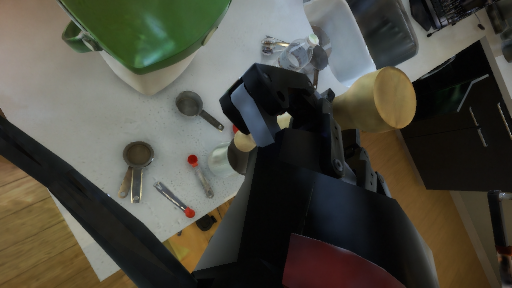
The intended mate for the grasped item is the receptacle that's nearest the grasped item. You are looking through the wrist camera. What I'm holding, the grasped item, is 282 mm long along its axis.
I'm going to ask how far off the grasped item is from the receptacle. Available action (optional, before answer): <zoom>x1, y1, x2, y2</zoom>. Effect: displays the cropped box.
<zoom>200, 80, 320, 200</zoom>
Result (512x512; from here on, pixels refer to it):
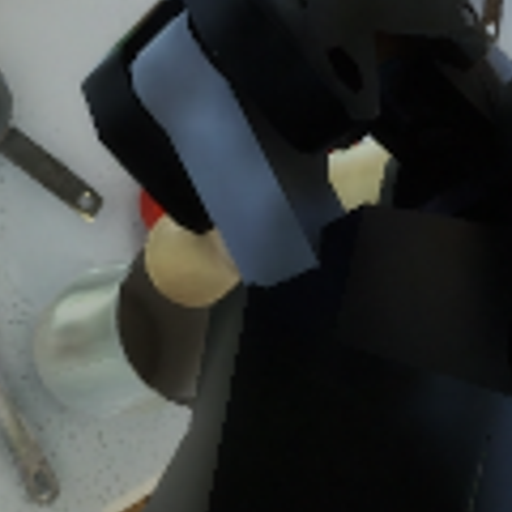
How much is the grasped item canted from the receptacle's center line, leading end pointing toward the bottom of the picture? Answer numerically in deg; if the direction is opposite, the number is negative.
-3
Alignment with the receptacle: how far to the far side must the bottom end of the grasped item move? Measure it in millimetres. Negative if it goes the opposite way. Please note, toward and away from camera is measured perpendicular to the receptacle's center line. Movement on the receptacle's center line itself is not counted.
0
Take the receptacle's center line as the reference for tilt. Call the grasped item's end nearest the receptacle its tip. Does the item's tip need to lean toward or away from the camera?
It needs to lean toward the camera.
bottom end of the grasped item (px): [191, 256]
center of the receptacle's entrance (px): [202, 317]
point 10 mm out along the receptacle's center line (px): [211, 314]
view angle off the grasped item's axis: 20°
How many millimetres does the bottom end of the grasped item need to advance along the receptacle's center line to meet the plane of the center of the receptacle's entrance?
Unclear from this far: probably 0 to 18 mm. A closer look would settle it.
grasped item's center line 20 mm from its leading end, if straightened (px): [210, 248]
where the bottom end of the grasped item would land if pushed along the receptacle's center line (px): [182, 260]
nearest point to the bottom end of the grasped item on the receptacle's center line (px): [212, 314]
